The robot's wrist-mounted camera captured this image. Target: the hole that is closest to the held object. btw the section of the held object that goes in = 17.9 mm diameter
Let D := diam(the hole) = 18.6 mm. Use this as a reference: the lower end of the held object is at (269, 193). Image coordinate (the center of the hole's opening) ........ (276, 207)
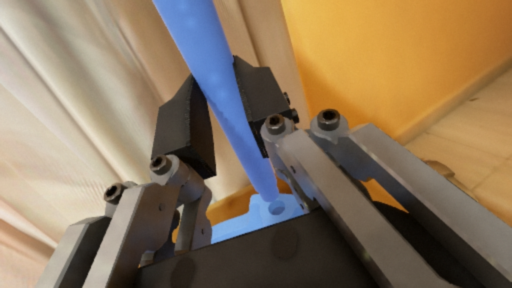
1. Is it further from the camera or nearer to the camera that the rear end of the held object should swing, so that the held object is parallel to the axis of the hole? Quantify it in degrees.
Further, 12.5°
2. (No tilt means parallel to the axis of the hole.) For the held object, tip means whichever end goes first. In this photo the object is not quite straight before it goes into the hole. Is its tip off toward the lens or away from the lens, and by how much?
Away from the lens, 12.5°
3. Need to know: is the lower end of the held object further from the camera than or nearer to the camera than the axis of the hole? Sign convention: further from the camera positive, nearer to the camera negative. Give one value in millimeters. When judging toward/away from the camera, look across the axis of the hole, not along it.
-6.5
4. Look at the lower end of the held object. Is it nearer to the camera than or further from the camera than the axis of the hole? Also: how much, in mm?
Nearer, 6.5 mm
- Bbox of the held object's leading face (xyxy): [260, 185, 279, 202]
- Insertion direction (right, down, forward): [0.32, 0.76, 0.56]
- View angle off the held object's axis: 29.3°
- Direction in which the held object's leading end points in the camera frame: [0.26, 0.64, 0.72]
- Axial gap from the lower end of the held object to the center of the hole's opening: 30.9 mm
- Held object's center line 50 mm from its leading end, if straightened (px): (252, 155)
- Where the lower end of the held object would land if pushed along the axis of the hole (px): (278, 212)
